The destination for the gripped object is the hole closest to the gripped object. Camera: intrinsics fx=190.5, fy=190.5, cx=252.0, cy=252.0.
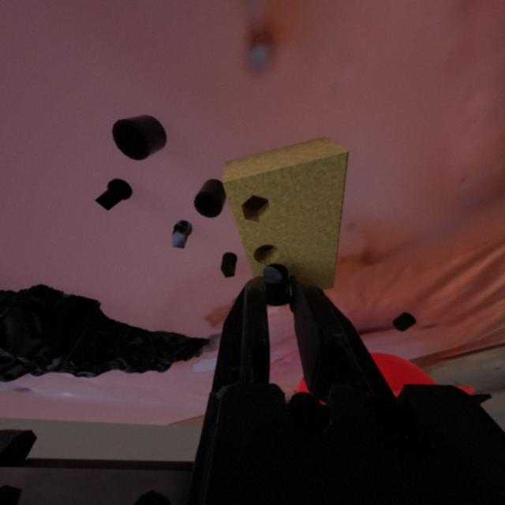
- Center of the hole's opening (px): [266, 254]
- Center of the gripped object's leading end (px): [274, 268]
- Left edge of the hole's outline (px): [253, 257]
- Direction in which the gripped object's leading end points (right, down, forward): [0.03, -0.78, 0.63]
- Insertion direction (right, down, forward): [-0.06, -0.66, 0.75]
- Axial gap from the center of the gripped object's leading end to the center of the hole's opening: 6.4 mm
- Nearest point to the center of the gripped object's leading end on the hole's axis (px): [267, 262]
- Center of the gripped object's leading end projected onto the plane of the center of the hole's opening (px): [273, 260]
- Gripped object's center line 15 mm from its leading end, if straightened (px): [279, 288]
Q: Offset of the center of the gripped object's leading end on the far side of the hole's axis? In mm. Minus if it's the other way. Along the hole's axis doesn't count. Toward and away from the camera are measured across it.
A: +5.6
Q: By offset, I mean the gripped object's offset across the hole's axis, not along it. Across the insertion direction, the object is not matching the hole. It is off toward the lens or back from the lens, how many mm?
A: Back from the lens, 5.6 mm.
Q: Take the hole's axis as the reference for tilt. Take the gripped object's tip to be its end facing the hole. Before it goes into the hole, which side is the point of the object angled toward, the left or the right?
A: It's angled toward the right.
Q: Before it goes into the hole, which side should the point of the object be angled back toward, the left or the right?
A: It should be angled back toward the left.
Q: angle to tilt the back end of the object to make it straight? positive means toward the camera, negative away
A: +8°
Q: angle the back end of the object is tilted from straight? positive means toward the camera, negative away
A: -8°
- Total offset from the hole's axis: 6.5 mm
